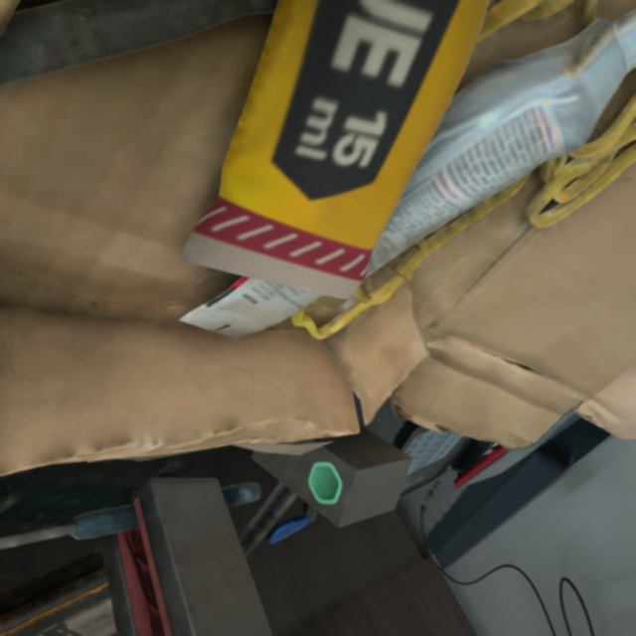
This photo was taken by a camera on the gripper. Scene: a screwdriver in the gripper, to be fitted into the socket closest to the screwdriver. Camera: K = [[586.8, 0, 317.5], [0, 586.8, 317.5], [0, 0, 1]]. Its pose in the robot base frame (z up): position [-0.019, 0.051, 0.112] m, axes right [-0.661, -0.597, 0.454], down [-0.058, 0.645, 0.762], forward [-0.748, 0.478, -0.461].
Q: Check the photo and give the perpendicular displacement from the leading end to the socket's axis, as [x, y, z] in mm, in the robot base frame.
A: [0.0, 5.1, 0.2]
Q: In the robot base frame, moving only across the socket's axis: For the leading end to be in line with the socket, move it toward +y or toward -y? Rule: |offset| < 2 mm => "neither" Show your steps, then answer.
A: Move toward the bottom of the picture ≈ 2.0 mm, along [0.00, 0.35, 0.93]
Move further from the camera ≈ 4.7 mm, along [0.00, 0.93, -0.35]
y: 2.0 × 0.35 + 4.7 × 0.93 = 5.1 mm
Answer: +y
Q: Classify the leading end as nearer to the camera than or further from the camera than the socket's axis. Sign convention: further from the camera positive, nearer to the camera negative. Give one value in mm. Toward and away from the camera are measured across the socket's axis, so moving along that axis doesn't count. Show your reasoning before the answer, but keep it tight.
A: Leading end at [256, 490], socket at [324, 482]
Gap along the axis ≈ 31.6 mm
Pushed straight in, it lands at [334, 473]
Its miss has a component of 11.7 px nearer to the camera
Scale that way ≈ 2.48 px/mm
Offset = 11.7 / 2.48 = 4.7 mm
Answer: -4.7
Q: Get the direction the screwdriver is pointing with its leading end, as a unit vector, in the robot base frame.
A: [-0.99, 0.11, -0.03]
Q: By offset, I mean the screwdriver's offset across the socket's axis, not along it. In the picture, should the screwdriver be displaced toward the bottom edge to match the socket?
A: Yes
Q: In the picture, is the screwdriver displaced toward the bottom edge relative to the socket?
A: No
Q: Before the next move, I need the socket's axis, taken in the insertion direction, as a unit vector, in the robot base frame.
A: [-1.00, 0.00, 0.00]
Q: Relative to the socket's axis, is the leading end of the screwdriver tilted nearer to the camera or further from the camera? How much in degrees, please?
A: Further, 6°
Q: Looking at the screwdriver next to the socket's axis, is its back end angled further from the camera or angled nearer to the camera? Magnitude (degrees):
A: Nearer, 6°
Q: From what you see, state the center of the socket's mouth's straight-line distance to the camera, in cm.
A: 18.5 cm
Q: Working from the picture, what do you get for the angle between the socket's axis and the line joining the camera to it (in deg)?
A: 42°
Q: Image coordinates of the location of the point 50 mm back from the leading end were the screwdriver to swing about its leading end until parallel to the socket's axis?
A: [68, 531]
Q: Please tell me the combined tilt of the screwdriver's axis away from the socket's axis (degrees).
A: 6°
